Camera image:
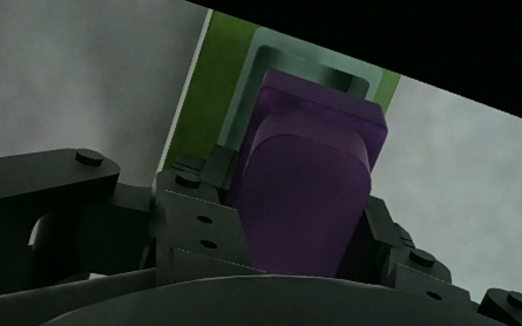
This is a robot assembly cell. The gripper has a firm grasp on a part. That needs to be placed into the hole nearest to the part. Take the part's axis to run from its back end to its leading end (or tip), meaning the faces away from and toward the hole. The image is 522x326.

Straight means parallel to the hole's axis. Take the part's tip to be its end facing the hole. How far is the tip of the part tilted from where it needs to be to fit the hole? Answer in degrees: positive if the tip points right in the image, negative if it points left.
+10°

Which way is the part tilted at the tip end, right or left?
Right
